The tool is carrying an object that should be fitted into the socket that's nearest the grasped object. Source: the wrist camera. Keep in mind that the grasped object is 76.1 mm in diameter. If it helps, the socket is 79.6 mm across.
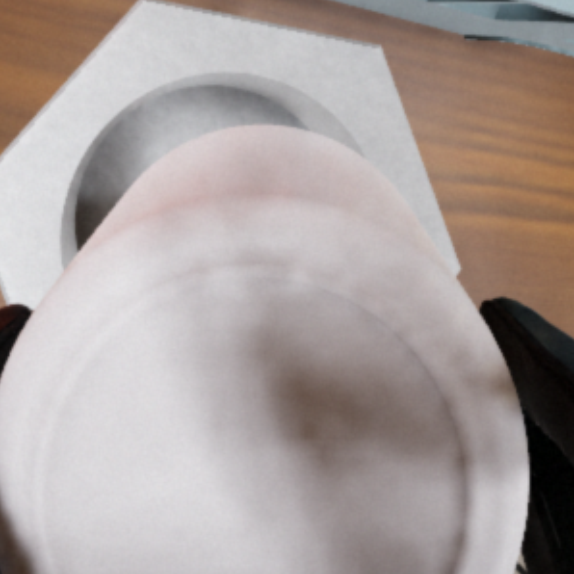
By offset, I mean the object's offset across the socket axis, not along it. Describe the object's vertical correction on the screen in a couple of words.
Move it up

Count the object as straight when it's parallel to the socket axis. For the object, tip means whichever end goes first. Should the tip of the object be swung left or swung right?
It should be swung left.

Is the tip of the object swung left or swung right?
It's swung right.

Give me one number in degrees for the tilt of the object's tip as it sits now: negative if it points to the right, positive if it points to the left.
-11°

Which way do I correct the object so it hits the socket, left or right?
left
